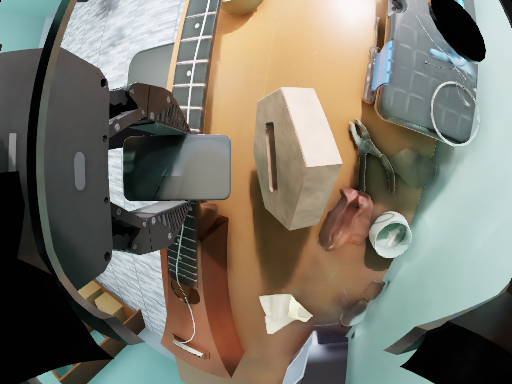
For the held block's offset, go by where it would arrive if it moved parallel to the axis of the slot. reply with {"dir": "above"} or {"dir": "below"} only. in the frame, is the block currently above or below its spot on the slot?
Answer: {"dir": "below"}

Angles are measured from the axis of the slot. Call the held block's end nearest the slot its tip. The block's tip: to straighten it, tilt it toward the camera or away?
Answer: Away, by 3°.

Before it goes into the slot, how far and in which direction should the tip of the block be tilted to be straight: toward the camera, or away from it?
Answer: 3° away from the camera

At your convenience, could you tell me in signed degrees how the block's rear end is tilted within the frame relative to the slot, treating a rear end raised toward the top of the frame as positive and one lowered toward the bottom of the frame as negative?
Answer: +7°

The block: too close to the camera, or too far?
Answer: Too far

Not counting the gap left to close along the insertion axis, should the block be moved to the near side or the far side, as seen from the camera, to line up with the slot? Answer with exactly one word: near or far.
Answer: near

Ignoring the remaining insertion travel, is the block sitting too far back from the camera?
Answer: Yes.
